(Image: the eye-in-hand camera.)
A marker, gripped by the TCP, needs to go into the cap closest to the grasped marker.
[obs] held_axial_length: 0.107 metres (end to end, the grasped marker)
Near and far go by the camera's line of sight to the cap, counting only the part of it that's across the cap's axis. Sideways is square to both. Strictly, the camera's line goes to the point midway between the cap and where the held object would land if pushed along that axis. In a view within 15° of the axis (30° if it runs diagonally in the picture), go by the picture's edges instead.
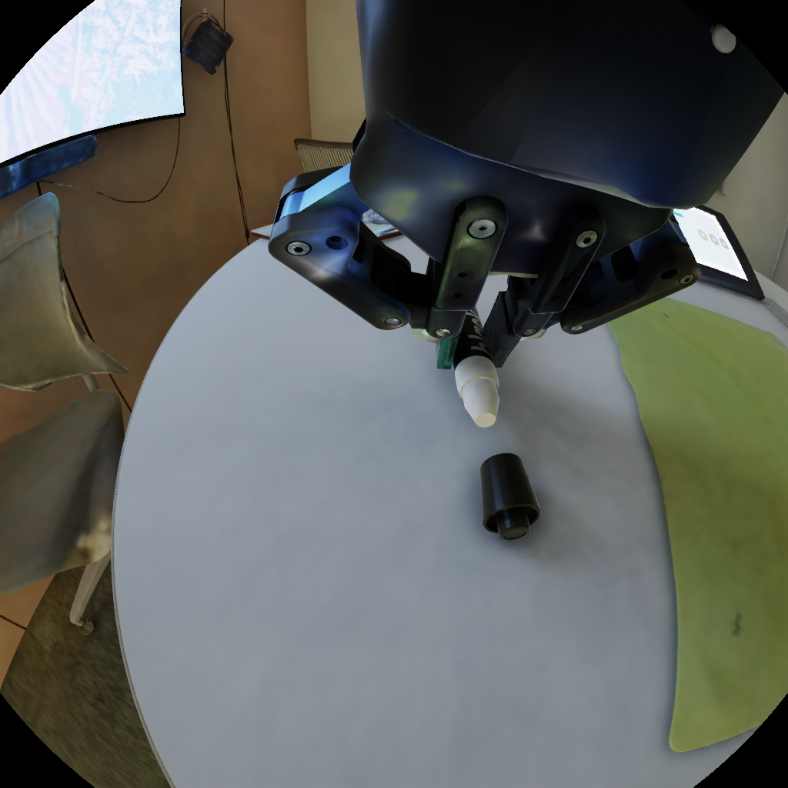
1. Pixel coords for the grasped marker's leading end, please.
(485, 420)
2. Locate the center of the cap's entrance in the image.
(501, 466)
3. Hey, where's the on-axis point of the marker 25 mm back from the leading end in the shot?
(476, 377)
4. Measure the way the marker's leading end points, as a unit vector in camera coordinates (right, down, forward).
[-0.03, 0.69, -0.73]
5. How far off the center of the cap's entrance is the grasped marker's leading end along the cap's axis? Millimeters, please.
15.9 mm
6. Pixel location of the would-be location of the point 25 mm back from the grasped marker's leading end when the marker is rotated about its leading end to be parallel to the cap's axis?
(475, 379)
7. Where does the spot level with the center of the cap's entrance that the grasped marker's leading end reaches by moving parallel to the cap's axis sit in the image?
(493, 453)
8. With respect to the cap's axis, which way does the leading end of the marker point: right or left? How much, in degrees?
1° left
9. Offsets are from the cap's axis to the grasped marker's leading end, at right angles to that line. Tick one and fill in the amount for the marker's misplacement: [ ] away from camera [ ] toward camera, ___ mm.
Toward camera, 9.2 mm
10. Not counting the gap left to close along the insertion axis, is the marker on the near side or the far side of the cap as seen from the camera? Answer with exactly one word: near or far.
near
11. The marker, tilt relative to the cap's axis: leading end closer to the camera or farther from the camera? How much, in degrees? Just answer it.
2° farther
